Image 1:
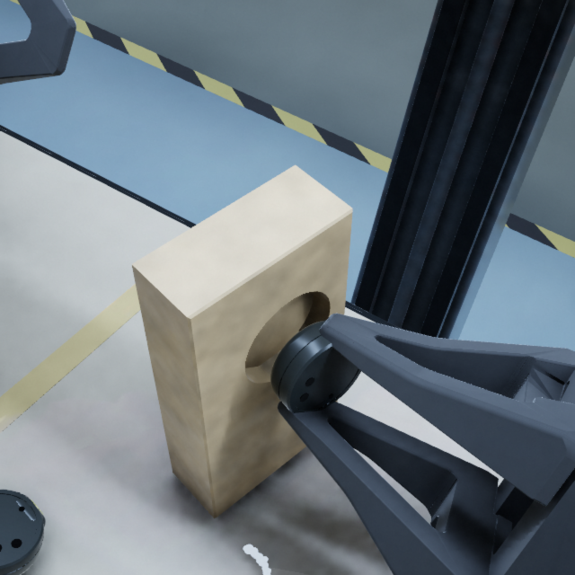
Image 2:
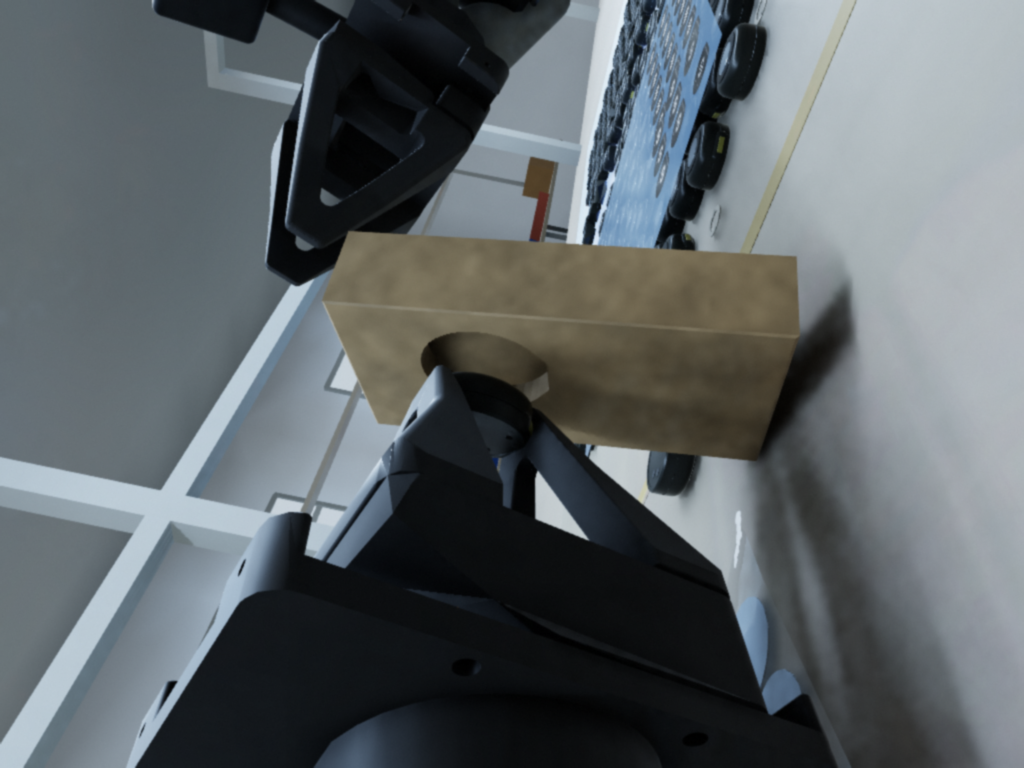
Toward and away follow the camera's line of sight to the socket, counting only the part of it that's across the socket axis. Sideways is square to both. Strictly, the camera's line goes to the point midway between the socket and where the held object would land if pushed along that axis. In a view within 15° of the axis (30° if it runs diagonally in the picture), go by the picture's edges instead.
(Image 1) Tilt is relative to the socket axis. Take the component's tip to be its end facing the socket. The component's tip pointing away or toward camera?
away

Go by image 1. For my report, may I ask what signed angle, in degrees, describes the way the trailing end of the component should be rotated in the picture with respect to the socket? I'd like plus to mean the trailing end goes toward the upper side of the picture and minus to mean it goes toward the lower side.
+3°
